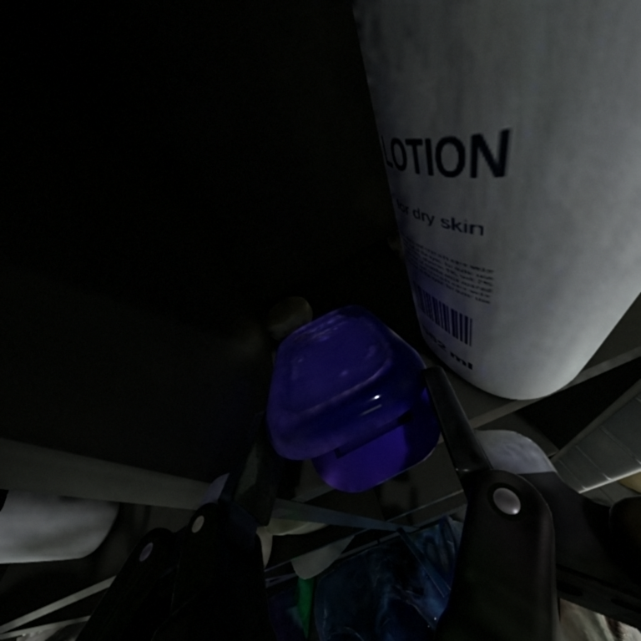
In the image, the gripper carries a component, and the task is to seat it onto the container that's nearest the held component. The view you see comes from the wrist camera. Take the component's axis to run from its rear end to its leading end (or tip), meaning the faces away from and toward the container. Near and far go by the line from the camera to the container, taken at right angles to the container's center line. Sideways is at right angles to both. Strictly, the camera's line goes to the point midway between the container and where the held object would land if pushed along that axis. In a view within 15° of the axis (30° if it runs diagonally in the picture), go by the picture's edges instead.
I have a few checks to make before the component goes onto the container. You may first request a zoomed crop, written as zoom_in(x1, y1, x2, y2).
zoom_in(220, 160, 620, 560)
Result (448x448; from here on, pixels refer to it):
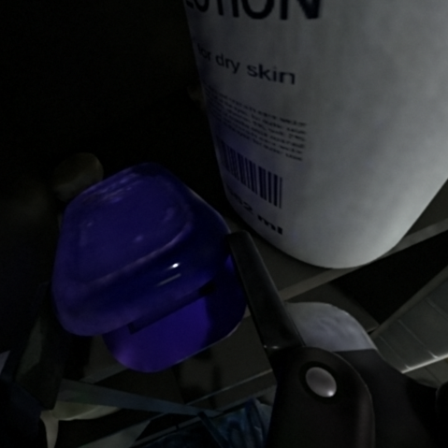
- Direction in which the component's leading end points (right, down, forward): [0.45, 0.84, 0.31]
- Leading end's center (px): (125, 225)

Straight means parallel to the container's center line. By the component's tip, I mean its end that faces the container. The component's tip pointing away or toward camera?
toward

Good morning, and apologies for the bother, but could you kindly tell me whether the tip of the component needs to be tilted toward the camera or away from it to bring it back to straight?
Away

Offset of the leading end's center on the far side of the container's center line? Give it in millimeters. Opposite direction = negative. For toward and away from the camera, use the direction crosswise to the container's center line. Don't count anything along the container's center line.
-0.2
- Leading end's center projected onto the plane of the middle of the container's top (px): (141, 247)
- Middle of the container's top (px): (142, 246)
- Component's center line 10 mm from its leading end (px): (116, 209)
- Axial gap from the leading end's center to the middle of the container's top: 24.0 mm
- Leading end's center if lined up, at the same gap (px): (126, 224)
